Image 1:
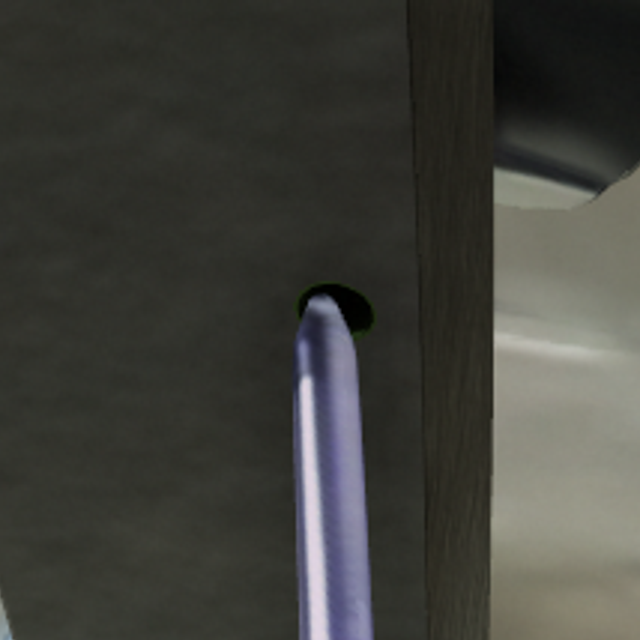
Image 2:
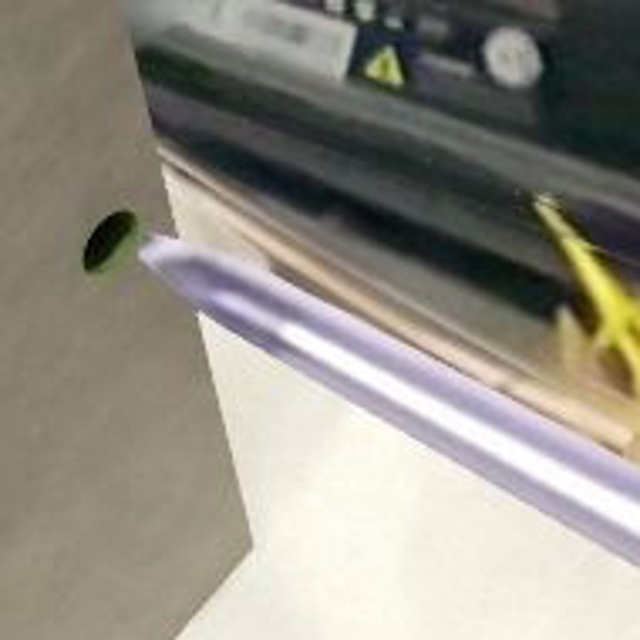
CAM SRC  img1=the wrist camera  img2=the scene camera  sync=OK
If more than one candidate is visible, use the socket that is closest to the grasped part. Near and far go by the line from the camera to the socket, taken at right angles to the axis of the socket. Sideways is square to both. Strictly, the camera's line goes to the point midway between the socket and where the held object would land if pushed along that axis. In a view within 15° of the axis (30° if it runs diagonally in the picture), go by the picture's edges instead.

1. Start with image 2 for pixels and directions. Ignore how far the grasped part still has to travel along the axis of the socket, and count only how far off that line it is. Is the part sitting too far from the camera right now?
No
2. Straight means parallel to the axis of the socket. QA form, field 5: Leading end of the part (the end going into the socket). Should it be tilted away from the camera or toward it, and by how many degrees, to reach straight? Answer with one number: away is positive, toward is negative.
11°
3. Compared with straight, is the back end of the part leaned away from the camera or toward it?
Away from the camera
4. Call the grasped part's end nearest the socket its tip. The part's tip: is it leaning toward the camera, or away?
toward
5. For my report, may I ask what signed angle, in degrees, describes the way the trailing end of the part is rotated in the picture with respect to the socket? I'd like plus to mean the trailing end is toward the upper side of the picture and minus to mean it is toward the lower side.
+10°
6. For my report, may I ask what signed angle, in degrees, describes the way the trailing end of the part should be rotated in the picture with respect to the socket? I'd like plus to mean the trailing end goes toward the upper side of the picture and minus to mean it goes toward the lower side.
-10°
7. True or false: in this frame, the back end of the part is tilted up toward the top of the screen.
True
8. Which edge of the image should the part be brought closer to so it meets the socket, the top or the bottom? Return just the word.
bottom
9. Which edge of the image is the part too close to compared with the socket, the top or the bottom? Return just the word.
top
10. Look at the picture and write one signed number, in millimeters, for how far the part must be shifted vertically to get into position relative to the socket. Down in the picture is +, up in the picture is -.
+2 mm
